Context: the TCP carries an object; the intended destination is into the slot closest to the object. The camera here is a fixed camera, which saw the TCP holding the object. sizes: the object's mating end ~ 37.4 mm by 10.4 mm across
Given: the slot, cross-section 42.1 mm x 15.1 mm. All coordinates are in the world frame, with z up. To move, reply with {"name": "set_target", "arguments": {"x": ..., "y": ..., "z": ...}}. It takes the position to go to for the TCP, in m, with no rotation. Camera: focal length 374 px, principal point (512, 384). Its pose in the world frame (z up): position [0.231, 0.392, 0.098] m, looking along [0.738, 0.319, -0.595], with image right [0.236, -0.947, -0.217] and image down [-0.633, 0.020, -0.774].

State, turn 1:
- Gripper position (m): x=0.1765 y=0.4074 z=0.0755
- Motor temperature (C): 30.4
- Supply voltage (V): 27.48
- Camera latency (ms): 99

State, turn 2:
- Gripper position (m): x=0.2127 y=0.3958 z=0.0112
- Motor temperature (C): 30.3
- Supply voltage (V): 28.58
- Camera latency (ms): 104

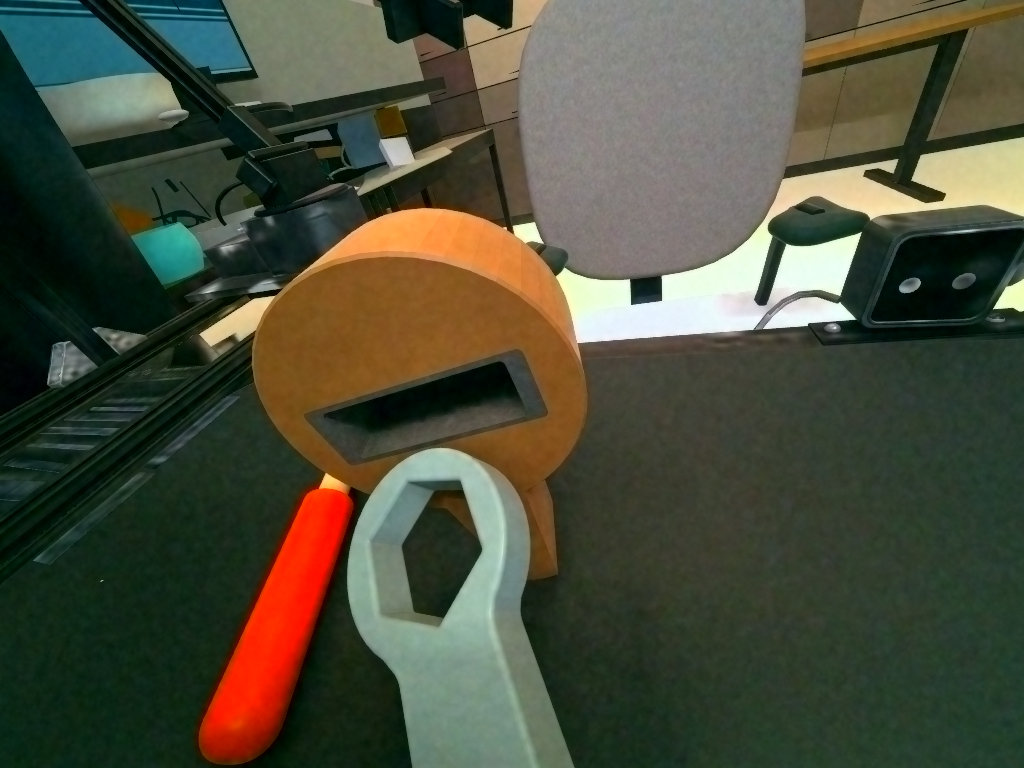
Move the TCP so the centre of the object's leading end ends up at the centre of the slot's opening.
{"name": "set_target", "arguments": {"x": 0.2171, "y": 0.3901, "z": 0.0238}}
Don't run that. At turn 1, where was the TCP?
x=0.1765 y=0.4074 z=0.0755
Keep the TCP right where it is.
{"name": "set_target", "arguments": {"x": 0.2127, "y": 0.3958, "z": 0.0112}}
